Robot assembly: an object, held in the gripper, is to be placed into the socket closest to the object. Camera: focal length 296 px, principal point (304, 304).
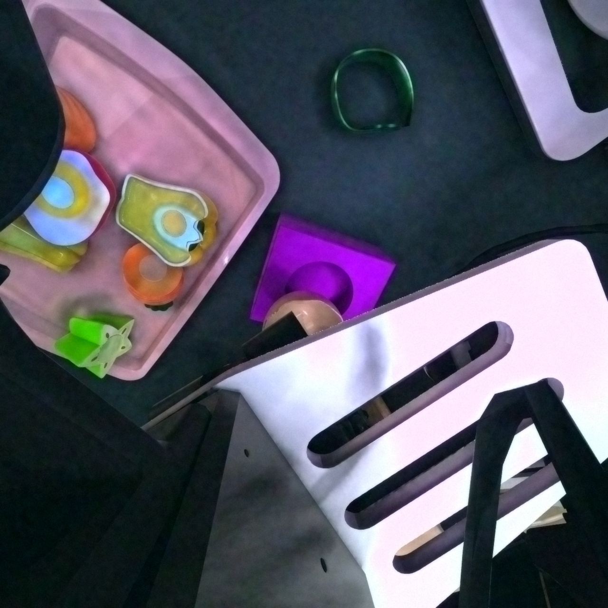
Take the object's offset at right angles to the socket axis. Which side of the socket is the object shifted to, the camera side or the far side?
The far side, 4 mm.

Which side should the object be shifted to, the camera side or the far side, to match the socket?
The camera side, 4 mm.

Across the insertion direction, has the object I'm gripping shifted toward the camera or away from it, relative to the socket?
It has shifted away from the camera.

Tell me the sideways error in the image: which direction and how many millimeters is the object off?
Left, 13 mm
